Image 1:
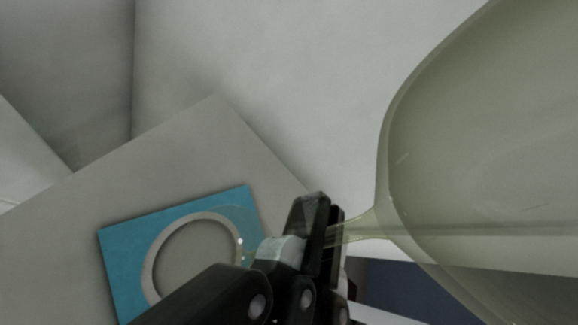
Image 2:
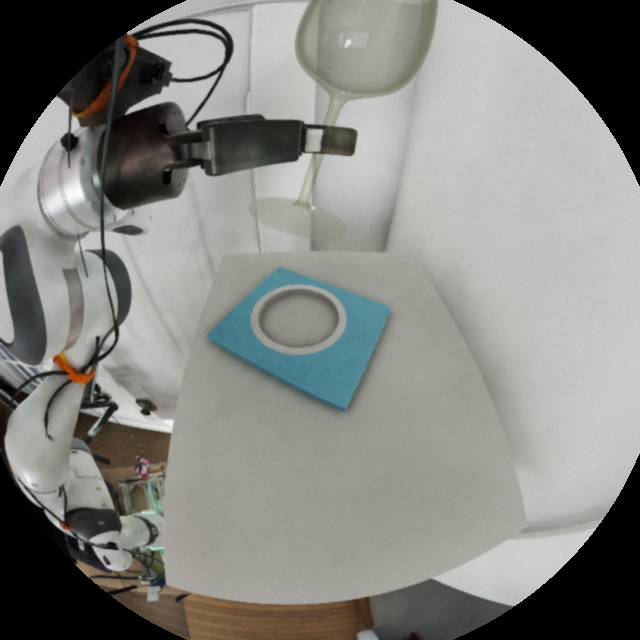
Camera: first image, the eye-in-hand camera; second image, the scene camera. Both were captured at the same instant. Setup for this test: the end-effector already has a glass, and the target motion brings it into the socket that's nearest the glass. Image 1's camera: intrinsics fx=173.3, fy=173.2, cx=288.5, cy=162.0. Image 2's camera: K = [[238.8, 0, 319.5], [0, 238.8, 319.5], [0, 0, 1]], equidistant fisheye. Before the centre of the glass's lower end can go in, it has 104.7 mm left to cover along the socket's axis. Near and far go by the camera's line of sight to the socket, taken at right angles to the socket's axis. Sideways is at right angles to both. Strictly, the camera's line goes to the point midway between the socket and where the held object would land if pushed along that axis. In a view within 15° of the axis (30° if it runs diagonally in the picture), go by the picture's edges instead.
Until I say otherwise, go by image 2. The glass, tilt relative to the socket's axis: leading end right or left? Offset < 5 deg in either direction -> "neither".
Left

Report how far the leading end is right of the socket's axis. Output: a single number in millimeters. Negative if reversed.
1

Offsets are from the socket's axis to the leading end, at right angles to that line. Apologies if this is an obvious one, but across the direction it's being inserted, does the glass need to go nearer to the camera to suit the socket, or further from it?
nearer

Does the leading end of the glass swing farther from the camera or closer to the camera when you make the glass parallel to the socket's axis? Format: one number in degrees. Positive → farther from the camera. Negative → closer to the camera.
1.9

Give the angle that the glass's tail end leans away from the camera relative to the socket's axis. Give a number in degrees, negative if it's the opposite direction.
1.9

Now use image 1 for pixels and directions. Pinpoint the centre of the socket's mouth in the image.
(200, 258)

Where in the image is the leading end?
(233, 263)

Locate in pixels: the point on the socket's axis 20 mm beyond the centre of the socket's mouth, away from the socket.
(206, 260)

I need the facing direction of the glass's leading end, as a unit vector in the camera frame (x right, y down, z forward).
[-0.72, 0.46, 0.51]

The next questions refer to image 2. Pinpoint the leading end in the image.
(298, 216)

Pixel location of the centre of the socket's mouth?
(298, 314)

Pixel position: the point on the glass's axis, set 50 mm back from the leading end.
(316, 159)

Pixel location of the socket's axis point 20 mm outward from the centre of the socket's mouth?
(298, 301)

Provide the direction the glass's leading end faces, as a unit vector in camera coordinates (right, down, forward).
[-0.30, 0.68, 0.67]

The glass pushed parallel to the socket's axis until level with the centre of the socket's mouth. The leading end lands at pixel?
(298, 307)

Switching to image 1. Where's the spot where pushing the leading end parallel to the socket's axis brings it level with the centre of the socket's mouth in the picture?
(192, 252)
